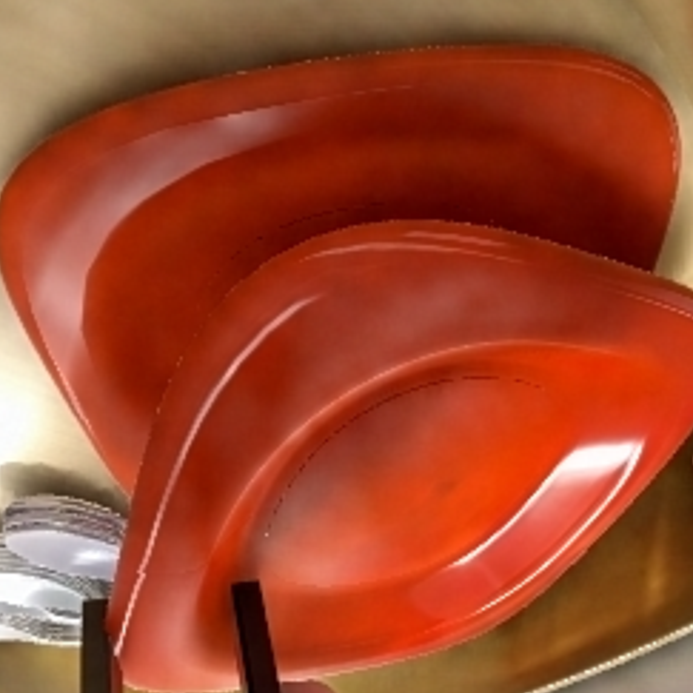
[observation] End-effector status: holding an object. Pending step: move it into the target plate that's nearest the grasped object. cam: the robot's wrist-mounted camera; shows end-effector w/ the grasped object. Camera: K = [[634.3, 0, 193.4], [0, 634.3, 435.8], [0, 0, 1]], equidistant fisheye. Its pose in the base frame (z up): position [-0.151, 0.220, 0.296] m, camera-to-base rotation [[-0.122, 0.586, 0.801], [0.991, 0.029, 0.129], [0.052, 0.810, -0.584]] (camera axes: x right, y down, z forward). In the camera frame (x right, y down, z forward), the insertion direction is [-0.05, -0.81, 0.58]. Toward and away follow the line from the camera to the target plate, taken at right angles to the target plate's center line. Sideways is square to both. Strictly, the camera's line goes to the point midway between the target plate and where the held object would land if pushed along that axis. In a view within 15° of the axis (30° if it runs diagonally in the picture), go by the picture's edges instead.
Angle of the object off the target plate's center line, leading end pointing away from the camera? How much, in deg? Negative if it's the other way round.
2
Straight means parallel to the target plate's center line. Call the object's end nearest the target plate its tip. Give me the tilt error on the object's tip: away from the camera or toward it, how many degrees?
Away from the camera, 2°
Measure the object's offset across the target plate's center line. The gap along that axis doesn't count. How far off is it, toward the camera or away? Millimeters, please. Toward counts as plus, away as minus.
-17 mm
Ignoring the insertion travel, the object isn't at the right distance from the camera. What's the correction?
Bring it closer to the camera.
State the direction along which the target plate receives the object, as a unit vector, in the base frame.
[0.00, 0.00, -1.00]
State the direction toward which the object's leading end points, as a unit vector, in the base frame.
[0.14, -0.15, -0.98]
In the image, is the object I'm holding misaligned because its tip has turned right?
No
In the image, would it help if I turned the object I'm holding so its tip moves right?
Yes
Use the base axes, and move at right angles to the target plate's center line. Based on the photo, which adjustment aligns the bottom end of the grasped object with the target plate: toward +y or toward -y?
-y
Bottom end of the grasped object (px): x=418, y=494
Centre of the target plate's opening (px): x=372, y=369
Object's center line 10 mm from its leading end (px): x=434, y=527
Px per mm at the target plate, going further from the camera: 2.5
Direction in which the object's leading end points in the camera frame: [-0.22, -0.72, 0.66]
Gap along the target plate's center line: 2.8 cm
